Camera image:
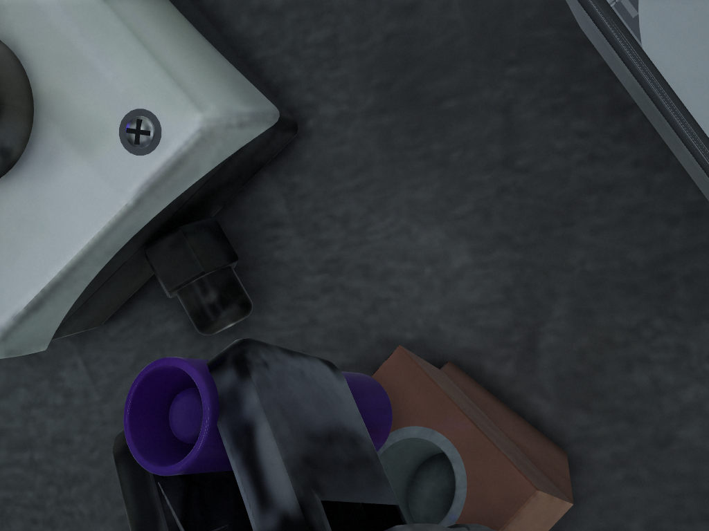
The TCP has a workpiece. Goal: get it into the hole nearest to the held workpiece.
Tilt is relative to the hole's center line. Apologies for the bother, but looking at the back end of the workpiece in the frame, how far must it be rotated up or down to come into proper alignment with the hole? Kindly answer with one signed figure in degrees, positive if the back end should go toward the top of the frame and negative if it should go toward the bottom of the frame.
+11°
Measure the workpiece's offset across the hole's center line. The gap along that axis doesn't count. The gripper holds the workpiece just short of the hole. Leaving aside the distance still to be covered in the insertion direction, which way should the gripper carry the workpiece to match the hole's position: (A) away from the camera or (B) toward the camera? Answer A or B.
B
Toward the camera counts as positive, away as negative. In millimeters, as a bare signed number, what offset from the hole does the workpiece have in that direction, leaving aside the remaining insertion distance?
-2
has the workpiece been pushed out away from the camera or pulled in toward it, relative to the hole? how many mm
pushed out away from the camera, 2 mm
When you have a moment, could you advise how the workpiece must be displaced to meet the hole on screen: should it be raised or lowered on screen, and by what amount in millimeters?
Lowered, 8 mm
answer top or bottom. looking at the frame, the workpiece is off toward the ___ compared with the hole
top
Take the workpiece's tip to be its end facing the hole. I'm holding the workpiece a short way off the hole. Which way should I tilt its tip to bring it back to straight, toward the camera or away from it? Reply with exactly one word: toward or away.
toward
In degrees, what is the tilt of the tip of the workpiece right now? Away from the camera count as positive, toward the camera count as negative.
+2°
